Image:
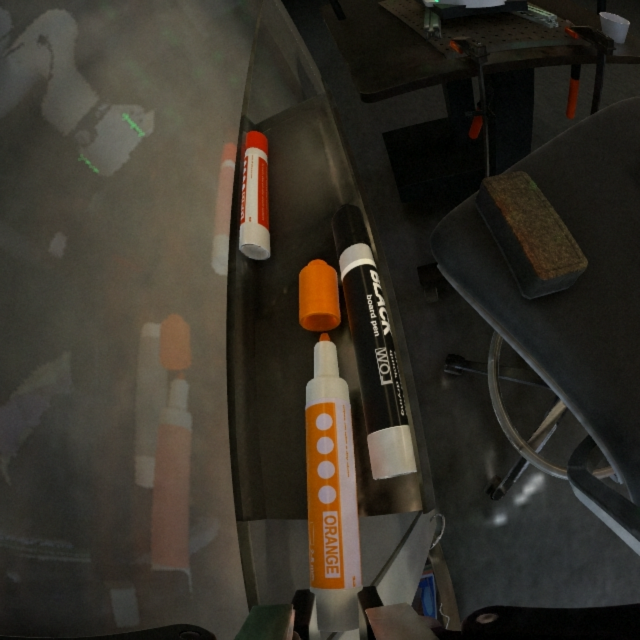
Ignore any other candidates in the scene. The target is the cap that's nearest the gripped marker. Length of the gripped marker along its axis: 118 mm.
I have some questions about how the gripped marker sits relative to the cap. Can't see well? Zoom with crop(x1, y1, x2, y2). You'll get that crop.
crop(260, 270, 390, 400)
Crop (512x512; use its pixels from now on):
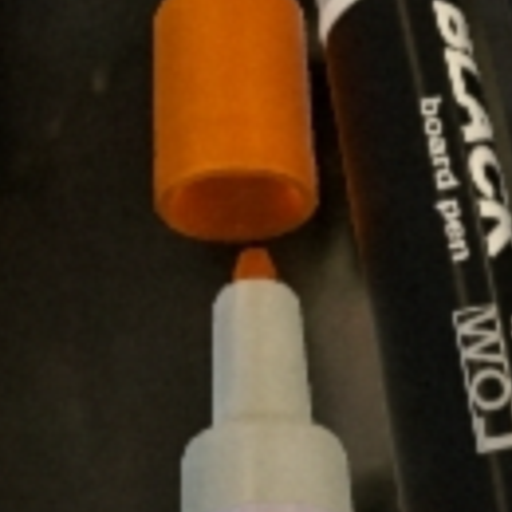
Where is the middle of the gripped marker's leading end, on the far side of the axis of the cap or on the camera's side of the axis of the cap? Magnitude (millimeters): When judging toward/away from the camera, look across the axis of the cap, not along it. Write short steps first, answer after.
Leading end at (253, 252), cap at (235, 206)
Gap along the axis ≈ 3.2 mm
Pushed straight in, it lands at (253, 226)
Its miss has a component of 20.3 px away from the camera
Scale that way ≈ 4.11 px/mm
Offset = 20.3 / 4.11 = 4.9 mm
Answer: far side, 4.9 mm
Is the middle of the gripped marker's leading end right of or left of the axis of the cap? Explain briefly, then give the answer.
Leading end at (253, 252), cap at (235, 206)
Gap along the axis ≈ 3.2 mm
Pushed straight in, it lands at (253, 226)
Its miss has a component of 16.5 px right
Scale that way ≈ 9.0 px/mm
Offset = 16.5 / 9.0 = 1.8 mm
Answer: right
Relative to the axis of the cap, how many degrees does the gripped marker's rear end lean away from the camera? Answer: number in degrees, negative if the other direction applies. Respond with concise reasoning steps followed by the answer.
If it were straight, the gripped marker would be seen about 64° from end-on
It's seen about 54° from end-on
Its rear end leans 64 - 54 = 10° towards the camera, so its leading end points away from the camera
Answer: -10
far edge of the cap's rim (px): (237, 235)
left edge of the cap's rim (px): (171, 208)
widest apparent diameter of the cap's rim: 126 px
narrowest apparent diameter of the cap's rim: 59 px
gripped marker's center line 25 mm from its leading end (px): (260, 452)
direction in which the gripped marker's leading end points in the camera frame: [-0.02, -0.78, 0.62]
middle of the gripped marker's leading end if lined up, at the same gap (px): (236, 233)
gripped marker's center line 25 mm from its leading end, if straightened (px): (260, 468)
